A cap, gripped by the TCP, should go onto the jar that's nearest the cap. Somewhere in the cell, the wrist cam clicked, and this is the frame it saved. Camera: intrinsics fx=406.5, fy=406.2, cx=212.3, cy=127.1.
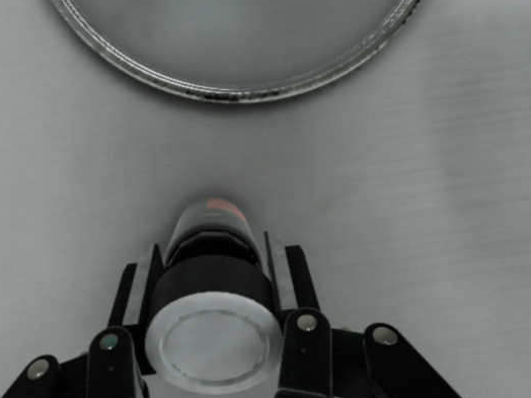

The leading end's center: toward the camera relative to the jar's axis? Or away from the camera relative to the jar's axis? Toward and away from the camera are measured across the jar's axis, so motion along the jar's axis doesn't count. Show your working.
Leading end at [214, 303], jar at [213, 283]
Gap along the axis ≈ 14.6 mm
Pushed straight on, it lands at [214, 288]
Its miss has a component of 4.6 px away from the camera
Scale that way ≈ 2.75 px/mm
Offset = 4.6 / 2.75 = 1.7 mm
So: away

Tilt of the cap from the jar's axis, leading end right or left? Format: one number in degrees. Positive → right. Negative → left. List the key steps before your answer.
Leading end at [214, 303]
10 mm back along its center line: [214, 329]
If it were straight, that would be at [214, 316]
The difference has a component of 0.6 px left
At about 3.25 px/mm, that's 0.6 / 3.25 = 0.2 mm
Its back end leans asin(0.2 / 10) = 1° that way, so its leading end points right
So: 1

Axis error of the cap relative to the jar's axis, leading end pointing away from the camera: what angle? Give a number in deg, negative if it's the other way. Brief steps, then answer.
Leading end at [214, 303]
10 mm back along its center line: [214, 329]
If it were straight, that would be at [214, 316]
The difference has a component of 14.2 px away from the camera
At about 3.3 px/mm, that's 14.2 / 3.3 = 4.3 mm
Its back end leans asin(4.3 / 10) = 25° that way, so its leading end points toward the camera
So: -25
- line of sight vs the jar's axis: 19 degrees
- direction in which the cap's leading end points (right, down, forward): [0.00, -0.40, 0.92]
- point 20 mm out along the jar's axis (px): [214, 305]
